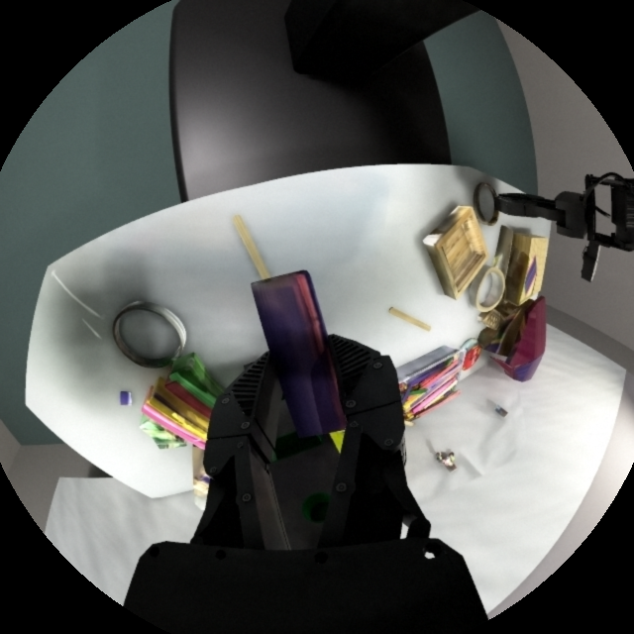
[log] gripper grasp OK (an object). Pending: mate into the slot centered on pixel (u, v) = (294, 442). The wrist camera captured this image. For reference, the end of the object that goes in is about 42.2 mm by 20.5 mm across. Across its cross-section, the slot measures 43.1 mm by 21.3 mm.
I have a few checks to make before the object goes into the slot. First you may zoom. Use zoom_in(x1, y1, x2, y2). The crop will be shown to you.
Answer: zoom_in(170, 240, 470, 540)
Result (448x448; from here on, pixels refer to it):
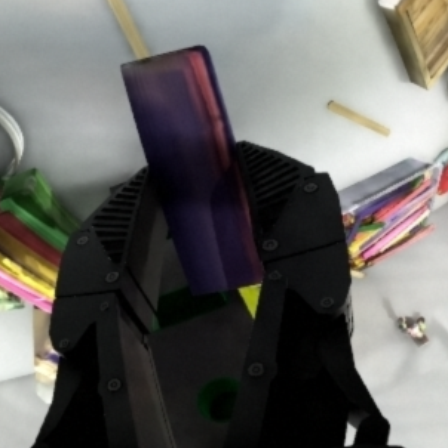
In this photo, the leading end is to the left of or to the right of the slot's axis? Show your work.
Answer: Leading end at (232, 279), slot at (185, 303)
Gap along the axis ≈ 9.4 mm
Pushed straight in, it lands at (235, 289)
Its miss has a component of 51.6 px right
Scale that way ≈ 1.8 px/mm
Offset = 51.6 / 1.8 = 28.7 mm
So: Right
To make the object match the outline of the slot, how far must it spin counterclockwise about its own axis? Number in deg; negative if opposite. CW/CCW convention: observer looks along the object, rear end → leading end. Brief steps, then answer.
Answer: Across its leading end, its midline runs from (194, 286) to (270, 271)
Matched to the slot, that would run from (195, 293) to (267, 265)
So it's rolled about 16° clockwise
So: 16
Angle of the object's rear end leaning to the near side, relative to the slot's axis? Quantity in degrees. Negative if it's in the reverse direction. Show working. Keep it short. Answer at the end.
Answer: If it were straight, the object would be seen about 37° from end-on
It's seen about 50° from end-on
Its rear end leans 50 - 37 = 13° to the far side, so its leading end points to the near side
So: -13
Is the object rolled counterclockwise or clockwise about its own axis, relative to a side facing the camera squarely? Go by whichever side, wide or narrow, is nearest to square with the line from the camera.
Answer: Clockwise
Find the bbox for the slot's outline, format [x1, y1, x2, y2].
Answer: [145, 276, 227, 330]
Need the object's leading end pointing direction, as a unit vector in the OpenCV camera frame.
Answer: [0.24, 0.94, 0.24]
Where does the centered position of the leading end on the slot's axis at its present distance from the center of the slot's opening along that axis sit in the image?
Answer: (180, 294)
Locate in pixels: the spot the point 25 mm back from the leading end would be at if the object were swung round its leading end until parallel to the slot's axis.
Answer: (222, 251)
